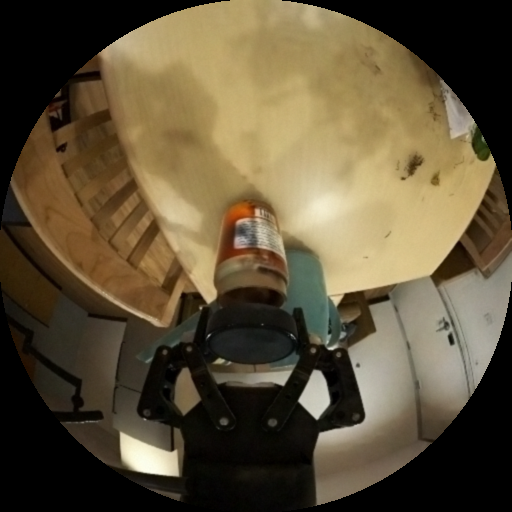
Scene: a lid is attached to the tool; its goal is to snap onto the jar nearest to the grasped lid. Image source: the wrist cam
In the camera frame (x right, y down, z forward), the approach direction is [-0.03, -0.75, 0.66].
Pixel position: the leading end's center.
(251, 330)
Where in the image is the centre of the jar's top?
(251, 303)
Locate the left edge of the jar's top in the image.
(216, 303)
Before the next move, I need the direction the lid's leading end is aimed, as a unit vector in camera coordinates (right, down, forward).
[0.00, -0.56, 0.83]
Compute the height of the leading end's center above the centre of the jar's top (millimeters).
28.0 mm
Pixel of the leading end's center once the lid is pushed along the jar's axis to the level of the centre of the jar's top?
(251, 301)
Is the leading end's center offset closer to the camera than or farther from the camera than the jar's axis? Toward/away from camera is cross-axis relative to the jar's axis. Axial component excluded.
Closer
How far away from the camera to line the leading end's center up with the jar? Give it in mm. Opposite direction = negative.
4.4
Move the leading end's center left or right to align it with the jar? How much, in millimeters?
Right, 0.4 mm
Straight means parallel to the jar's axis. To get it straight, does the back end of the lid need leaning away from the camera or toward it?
Away from the camera
